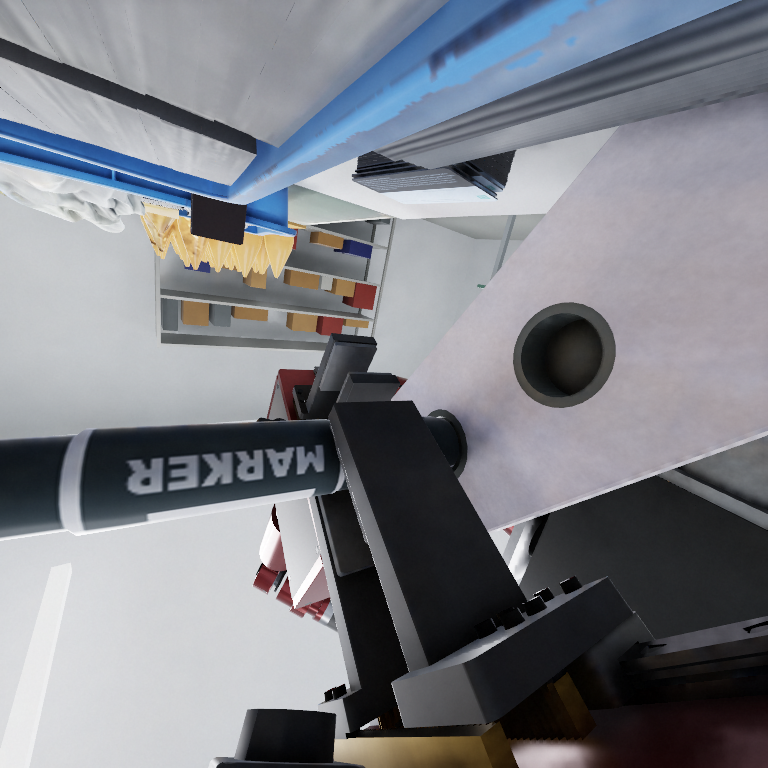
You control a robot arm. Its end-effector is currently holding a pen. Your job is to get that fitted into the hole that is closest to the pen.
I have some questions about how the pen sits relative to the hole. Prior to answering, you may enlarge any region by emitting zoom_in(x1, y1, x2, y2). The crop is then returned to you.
zoom_in(230, 270, 520, 560)
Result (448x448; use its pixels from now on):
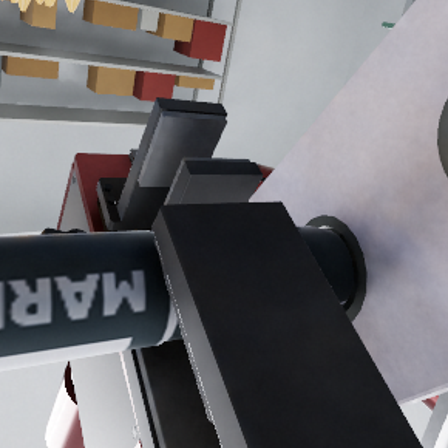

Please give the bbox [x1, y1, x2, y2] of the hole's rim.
[299, 226, 357, 316]

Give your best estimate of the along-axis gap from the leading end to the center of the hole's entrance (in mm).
2.2 mm

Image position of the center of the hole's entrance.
[326, 270]

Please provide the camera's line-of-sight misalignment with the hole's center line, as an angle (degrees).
50 degrees

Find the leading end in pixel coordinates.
[324, 269]

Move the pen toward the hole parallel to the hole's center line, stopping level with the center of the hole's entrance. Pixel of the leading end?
[331, 268]

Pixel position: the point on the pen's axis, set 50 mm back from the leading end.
[139, 288]

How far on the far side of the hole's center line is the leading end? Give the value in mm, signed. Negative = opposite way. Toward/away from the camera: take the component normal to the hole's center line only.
-2.0

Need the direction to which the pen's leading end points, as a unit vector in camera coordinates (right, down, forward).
[0.86, 0.02, 0.52]

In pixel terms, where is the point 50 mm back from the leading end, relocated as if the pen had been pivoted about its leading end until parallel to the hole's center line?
[137, 287]
